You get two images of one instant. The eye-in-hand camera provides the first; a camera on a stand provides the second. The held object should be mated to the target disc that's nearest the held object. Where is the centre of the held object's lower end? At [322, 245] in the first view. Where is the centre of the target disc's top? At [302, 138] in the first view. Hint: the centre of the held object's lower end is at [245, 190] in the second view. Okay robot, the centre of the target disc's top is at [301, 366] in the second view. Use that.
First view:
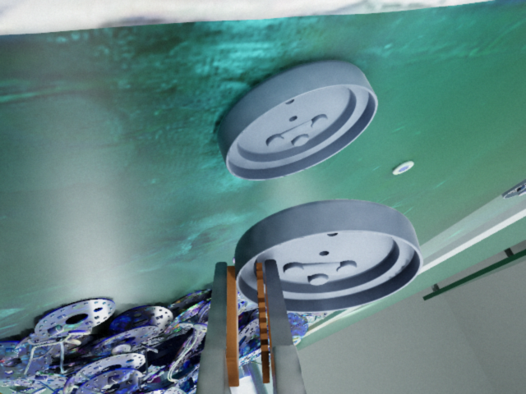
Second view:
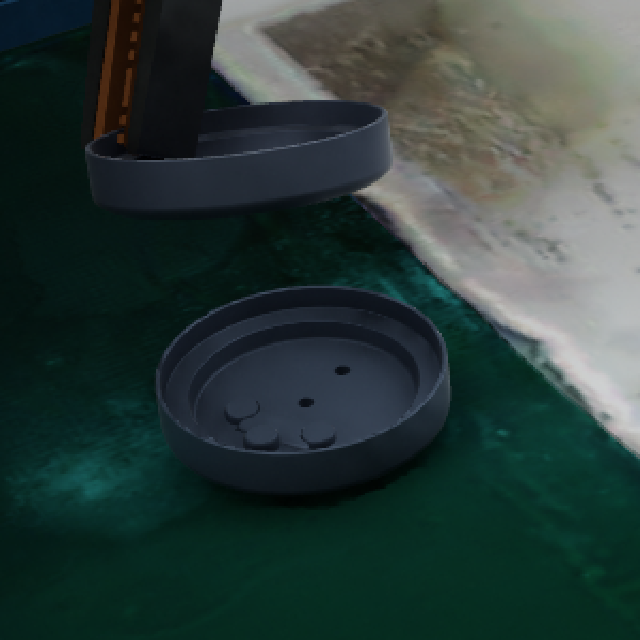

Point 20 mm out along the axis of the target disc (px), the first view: [323, 182]
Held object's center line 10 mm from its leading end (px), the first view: [326, 270]
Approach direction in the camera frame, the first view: [-0.36, -0.87, 0.35]
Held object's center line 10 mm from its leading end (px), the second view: [238, 144]
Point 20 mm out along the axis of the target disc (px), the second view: [291, 290]
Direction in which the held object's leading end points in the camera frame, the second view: [0.10, 0.96, 0.26]
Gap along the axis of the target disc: 42.3 mm
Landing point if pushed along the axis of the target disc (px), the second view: [266, 352]
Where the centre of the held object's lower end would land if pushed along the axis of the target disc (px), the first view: [279, 147]

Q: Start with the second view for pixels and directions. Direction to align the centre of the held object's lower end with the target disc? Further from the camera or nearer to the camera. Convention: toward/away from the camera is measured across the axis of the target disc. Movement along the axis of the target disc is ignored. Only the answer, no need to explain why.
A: Nearer

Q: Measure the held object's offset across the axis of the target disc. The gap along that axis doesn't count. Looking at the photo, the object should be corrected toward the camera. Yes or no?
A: Yes

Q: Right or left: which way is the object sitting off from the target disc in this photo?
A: left

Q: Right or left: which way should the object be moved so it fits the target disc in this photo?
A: right

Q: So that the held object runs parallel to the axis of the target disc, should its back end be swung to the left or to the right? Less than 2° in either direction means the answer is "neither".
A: neither

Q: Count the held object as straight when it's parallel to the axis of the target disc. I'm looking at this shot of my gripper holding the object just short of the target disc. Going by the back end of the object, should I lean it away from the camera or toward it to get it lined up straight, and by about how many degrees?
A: Toward the camera, 21°

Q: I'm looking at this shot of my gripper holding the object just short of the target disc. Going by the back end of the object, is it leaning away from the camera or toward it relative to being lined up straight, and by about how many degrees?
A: Away from the camera, 21°

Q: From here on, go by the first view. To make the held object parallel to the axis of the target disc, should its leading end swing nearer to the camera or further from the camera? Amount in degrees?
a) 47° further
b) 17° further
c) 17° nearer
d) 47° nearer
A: c

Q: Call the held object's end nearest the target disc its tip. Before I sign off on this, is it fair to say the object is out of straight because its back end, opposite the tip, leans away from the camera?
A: No

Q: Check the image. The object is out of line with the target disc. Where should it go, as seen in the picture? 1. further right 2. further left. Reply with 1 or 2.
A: 1

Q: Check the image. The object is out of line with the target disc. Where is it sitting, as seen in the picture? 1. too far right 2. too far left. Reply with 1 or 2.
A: 2

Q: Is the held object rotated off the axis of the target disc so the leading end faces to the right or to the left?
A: Right

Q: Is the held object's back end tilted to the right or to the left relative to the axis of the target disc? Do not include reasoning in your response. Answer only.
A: Left
